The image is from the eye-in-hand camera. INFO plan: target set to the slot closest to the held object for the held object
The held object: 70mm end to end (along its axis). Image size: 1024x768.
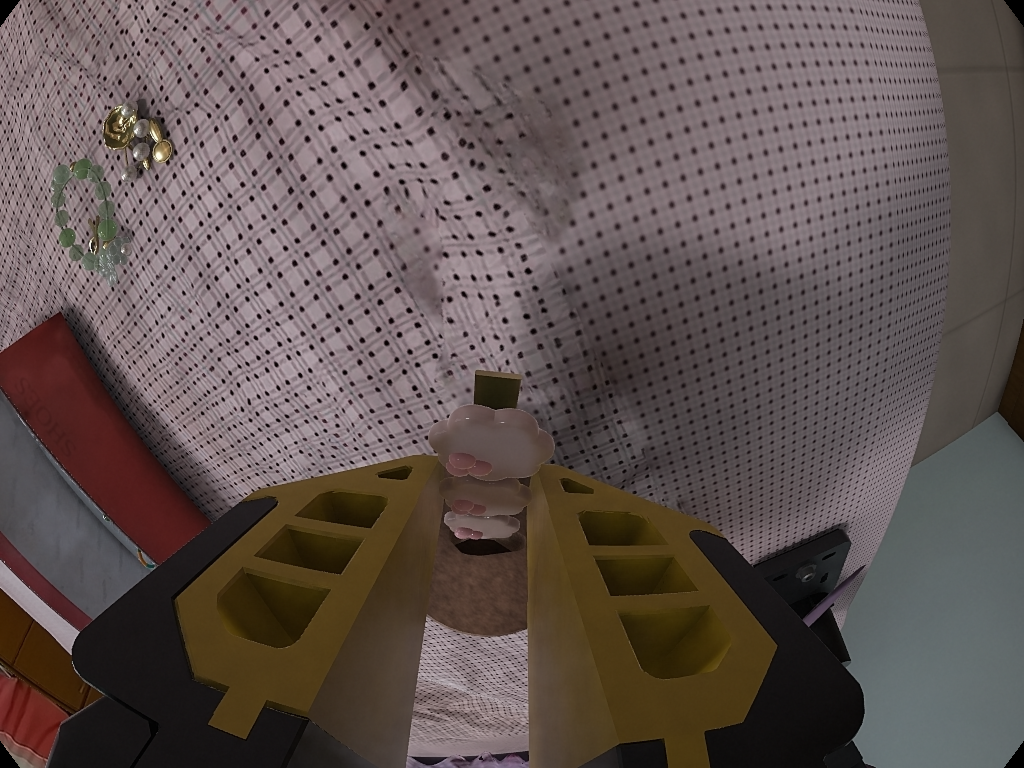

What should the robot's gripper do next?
Tilt the held object's tail end 5° toward the bottom of the picture, pivoting on its leading end. Shift the held object 2.2 mm right. Then guide it straight in.
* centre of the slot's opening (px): (487, 538)
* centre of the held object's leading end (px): (480, 534)
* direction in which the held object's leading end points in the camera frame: [-0.10, 0.57, 0.82]
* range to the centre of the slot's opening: 12.5 cm
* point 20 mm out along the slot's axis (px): (493, 524)
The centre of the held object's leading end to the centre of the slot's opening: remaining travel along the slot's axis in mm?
Unclear when looking along the axis: about 0 to 9 mm. A look from the side would settle it.
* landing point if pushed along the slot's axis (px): (480, 536)
